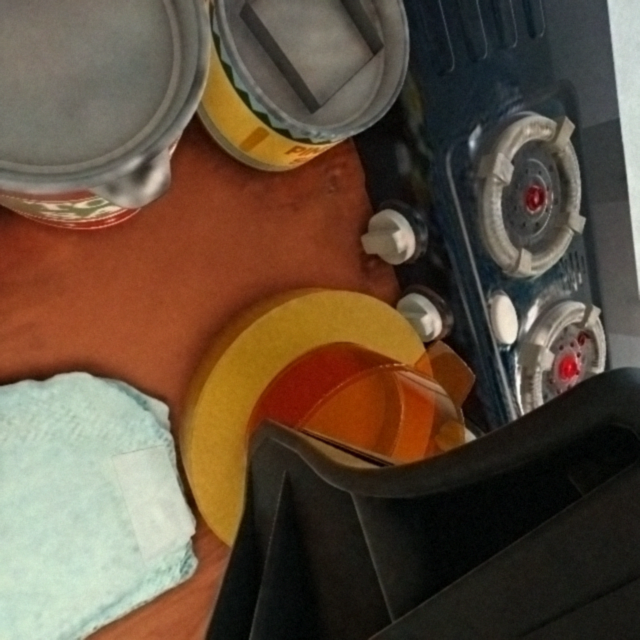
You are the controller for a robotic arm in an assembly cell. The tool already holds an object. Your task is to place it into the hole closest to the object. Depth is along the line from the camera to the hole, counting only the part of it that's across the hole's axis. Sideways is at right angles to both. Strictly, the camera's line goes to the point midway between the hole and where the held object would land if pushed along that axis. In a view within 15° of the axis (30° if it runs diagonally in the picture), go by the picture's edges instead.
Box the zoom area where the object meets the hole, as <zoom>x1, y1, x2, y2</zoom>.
<zoom>110, 230, 430, 550</zoom>
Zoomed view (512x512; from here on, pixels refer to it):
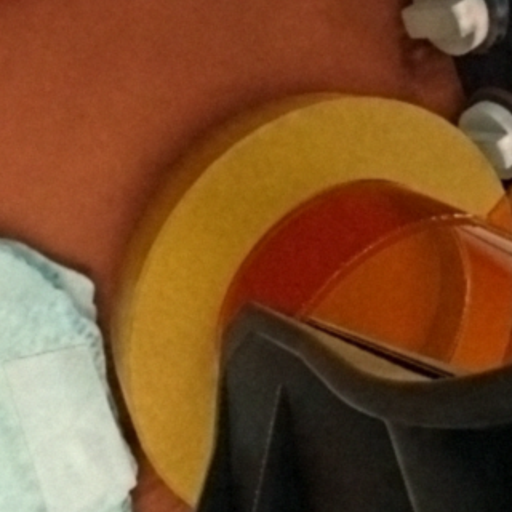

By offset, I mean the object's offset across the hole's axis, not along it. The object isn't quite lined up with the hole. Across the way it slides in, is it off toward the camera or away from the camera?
toward

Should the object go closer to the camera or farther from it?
Farther

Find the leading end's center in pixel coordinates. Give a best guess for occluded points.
(355, 320)

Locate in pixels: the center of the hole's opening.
(357, 319)

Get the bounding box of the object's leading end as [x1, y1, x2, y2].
[213, 181, 470, 450]

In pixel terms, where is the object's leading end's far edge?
(434, 380)

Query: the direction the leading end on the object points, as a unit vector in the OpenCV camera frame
[-0.45, -0.21, 0.87]

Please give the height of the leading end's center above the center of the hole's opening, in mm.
9.1 mm

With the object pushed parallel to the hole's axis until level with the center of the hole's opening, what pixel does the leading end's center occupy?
(340, 308)
